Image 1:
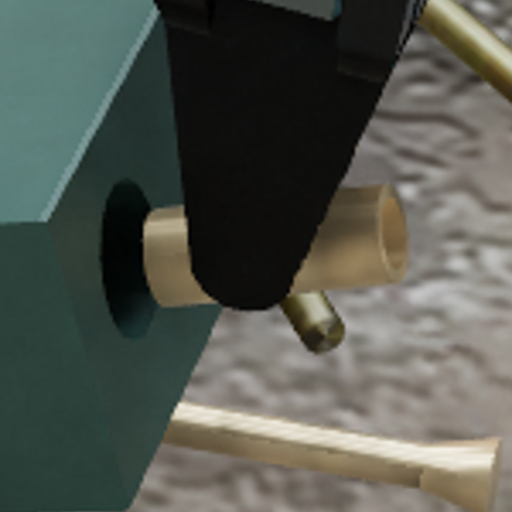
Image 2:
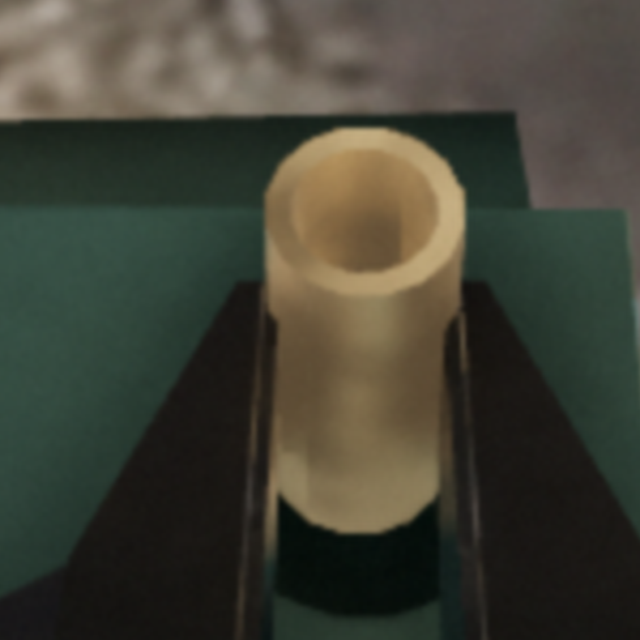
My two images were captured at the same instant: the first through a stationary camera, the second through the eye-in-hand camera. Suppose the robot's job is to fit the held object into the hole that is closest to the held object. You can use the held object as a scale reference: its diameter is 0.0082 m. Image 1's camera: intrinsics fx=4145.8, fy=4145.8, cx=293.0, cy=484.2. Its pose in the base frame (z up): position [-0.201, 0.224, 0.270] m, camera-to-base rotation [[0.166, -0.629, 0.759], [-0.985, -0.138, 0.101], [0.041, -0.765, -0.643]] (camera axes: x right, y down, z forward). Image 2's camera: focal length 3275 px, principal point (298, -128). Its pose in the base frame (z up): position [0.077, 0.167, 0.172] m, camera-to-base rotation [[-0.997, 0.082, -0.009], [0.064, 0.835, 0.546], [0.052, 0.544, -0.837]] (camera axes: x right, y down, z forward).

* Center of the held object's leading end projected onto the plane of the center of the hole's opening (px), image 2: (356, 483)
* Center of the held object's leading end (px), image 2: (358, 453)
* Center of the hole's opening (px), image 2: (361, 485)
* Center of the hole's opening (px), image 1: (130, 259)
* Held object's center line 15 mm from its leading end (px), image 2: (363, 282)
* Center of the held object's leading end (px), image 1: (161, 258)
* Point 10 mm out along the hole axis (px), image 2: (369, 369)
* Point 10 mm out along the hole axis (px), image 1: (241, 253)

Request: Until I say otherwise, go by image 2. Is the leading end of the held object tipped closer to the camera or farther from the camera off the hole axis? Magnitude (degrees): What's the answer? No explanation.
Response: 3° farther

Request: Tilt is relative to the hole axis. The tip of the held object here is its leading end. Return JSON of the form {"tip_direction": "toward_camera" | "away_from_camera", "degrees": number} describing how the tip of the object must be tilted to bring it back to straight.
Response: {"tip_direction": "toward_camera", "degrees": 3}
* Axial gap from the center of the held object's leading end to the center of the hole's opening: 2.7 mm
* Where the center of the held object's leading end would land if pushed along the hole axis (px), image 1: (131, 259)

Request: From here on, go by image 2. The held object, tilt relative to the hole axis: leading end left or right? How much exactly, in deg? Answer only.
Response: 1° right

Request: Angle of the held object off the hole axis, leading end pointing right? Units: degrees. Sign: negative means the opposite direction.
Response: 1
